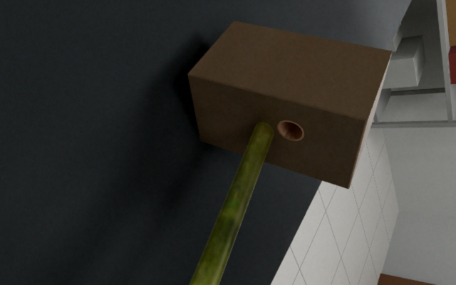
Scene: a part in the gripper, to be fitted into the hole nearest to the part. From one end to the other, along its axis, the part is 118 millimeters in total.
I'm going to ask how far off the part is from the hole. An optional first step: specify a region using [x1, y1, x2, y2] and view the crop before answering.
[200, 90, 330, 220]
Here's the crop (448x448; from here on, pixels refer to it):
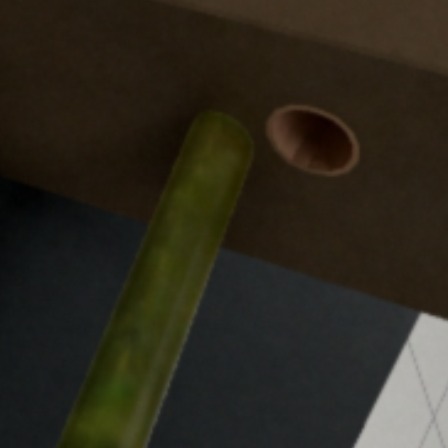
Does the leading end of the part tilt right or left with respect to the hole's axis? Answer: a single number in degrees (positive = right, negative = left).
-5
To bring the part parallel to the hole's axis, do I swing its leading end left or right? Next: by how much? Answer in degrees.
right, 5°
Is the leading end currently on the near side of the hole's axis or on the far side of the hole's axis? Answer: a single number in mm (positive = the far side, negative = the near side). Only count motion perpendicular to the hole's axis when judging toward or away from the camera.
+5.0
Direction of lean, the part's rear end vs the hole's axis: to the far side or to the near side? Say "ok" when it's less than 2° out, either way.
near side
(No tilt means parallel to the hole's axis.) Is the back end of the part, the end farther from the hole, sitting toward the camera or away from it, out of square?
Toward the camera
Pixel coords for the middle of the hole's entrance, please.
(312, 141)
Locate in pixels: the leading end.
(225, 133)
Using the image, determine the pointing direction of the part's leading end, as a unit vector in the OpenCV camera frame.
[0.36, -0.69, 0.63]
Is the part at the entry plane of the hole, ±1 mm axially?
yes
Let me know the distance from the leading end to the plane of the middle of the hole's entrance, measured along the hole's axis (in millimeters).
0.5 mm
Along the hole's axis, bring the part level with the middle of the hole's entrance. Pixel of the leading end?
(227, 130)
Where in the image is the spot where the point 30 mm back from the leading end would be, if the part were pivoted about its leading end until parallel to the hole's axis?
(99, 346)
